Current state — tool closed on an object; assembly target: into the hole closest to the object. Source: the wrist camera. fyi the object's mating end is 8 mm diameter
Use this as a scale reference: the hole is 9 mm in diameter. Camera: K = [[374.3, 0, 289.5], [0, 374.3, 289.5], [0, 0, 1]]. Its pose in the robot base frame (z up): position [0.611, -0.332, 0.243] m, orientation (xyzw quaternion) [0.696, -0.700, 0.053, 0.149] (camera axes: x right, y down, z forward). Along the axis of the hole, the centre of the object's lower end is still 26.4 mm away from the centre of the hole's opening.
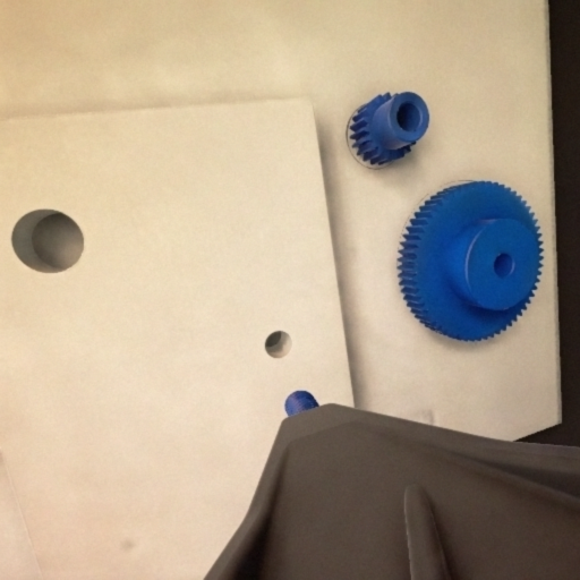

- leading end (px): (299, 403)
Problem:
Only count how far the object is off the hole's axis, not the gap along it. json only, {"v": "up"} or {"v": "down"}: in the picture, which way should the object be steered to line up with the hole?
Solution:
{"v": "up"}
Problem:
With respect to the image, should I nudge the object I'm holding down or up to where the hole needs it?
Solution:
up
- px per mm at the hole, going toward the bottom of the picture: 3.0
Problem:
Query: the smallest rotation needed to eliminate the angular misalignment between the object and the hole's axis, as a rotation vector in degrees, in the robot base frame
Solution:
[3, 1, 0]
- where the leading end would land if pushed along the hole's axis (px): (274, 369)
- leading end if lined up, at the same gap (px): (304, 372)
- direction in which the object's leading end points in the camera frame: [-0.24, -0.15, 0.96]
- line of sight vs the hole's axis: 22°
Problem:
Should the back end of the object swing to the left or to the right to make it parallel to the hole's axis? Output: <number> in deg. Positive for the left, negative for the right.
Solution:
-3
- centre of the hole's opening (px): (278, 344)
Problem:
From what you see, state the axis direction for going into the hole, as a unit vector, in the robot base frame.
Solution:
[0.00, 0.00, -1.00]
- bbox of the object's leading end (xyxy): [284, 389, 314, 418]
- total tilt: 3°
